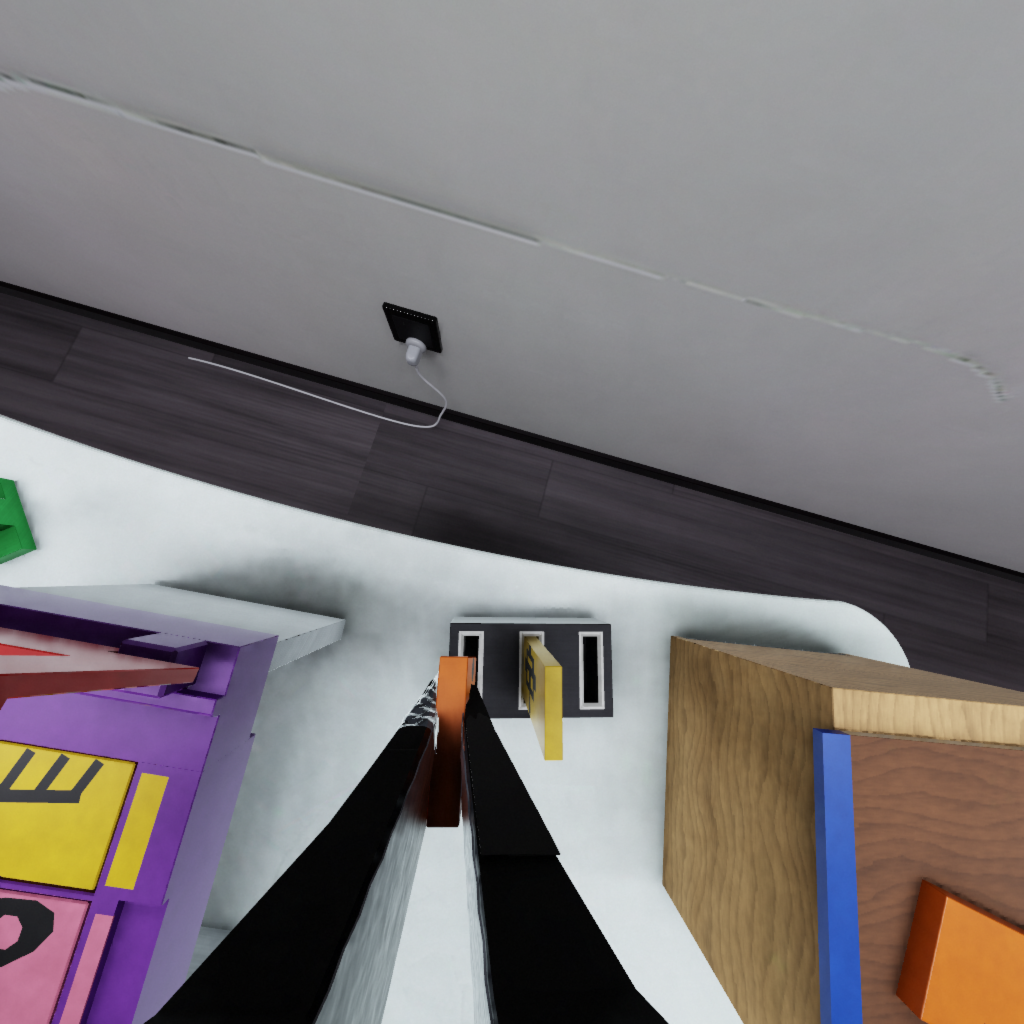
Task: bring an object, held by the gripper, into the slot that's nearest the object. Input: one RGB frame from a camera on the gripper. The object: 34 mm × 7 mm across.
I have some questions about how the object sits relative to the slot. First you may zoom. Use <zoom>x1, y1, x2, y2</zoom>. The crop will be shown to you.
<zoom>170, 520, 670, 1020</zoom>
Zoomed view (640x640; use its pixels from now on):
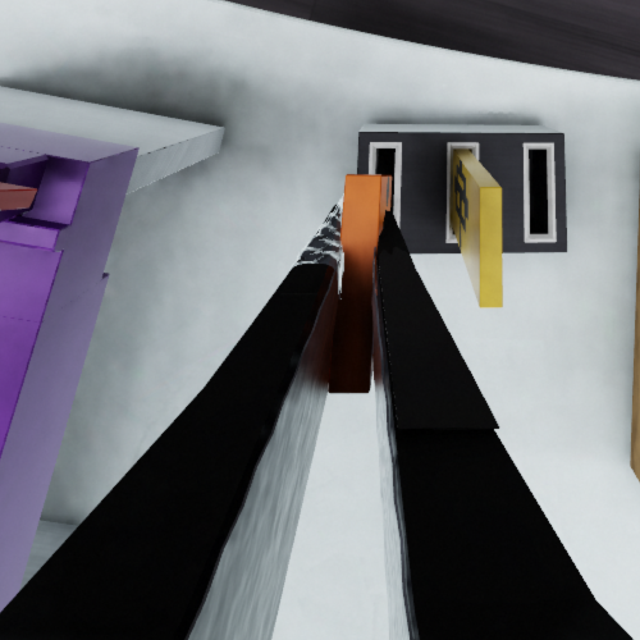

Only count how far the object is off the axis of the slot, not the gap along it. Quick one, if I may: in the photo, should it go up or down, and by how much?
Up, 3 mm

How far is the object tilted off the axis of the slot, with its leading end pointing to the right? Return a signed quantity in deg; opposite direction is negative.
0

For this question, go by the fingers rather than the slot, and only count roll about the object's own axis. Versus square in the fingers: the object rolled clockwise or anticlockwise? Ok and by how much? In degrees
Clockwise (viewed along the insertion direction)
1° clockwise

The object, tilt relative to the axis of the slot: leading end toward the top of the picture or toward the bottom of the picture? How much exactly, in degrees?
12° down

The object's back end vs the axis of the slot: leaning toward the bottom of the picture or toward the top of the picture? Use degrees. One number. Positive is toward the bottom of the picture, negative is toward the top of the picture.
-12

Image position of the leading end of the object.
(379, 226)

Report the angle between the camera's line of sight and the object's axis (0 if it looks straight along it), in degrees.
6

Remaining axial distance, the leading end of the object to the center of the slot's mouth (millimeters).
Unclear when looking along the axis: roughly 23 to 46 mm. A side view would help.

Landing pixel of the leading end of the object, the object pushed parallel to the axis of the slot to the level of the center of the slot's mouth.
(383, 199)

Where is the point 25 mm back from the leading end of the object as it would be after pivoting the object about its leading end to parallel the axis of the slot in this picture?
(376, 252)
